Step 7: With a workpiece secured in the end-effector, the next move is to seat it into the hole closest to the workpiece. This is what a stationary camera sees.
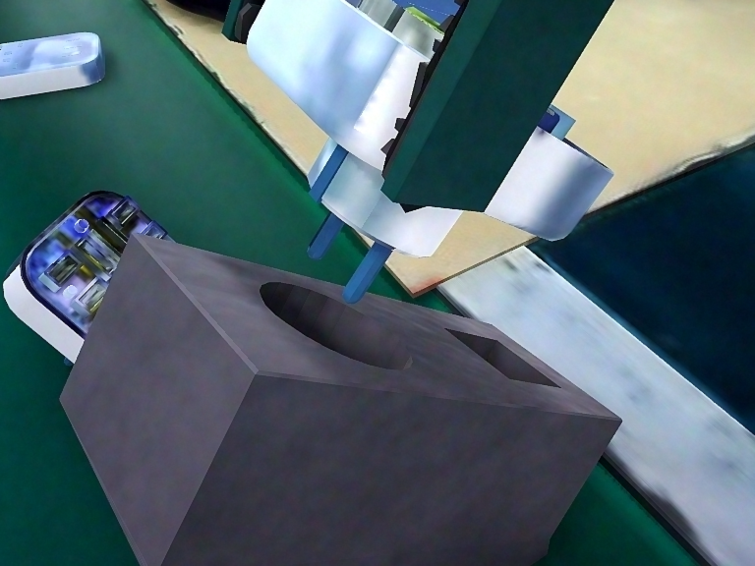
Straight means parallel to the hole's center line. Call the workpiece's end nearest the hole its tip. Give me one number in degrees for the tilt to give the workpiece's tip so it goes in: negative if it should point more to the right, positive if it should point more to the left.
-6°

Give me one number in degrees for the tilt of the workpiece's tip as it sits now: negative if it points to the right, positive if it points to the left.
+6°

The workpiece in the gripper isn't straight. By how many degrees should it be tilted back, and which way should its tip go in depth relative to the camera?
6°, tip toward the camera

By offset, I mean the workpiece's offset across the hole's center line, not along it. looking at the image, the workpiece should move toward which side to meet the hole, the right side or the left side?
the right side

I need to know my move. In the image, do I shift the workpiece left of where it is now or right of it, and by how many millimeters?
Right of it, 6.7 mm

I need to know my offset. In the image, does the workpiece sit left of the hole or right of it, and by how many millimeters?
Left of it, 6.7 mm

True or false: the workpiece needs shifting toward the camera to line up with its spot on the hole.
True

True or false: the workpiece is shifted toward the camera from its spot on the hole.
False

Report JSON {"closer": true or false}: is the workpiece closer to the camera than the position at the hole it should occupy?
{"closer": false}
